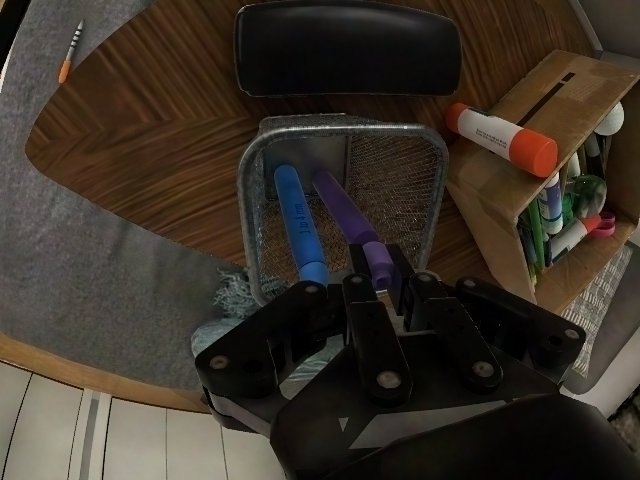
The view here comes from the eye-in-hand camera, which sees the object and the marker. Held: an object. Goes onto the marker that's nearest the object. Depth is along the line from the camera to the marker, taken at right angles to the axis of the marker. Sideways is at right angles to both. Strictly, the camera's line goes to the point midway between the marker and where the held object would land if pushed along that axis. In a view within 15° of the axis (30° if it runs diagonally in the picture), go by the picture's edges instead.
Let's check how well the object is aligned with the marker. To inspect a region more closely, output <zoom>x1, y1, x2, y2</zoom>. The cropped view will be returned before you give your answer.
<zoom>330, 220, 430, 320</zoom>
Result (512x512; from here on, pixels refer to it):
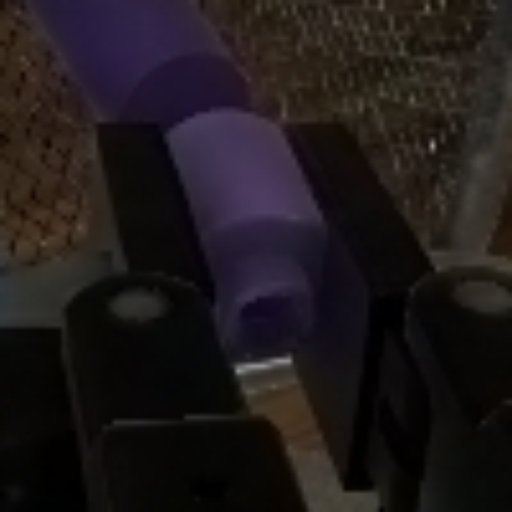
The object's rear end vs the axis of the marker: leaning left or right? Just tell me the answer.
Left
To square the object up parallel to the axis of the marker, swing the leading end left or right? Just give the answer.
Left
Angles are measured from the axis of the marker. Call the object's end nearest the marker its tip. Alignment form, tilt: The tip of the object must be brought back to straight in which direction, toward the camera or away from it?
The tip must be brought back 10° toward the camera.
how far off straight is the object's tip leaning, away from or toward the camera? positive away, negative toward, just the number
+10°
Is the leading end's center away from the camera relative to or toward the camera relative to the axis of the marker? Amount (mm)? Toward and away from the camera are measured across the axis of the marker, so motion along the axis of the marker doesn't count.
0.6 mm toward
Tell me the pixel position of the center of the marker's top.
(185, 113)
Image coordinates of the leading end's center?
(220, 171)
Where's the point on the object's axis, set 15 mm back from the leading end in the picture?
(246, 254)
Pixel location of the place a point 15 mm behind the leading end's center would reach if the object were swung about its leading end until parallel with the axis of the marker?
(277, 259)
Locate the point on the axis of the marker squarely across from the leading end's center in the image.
(224, 173)
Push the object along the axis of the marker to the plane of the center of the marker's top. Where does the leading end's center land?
(181, 111)
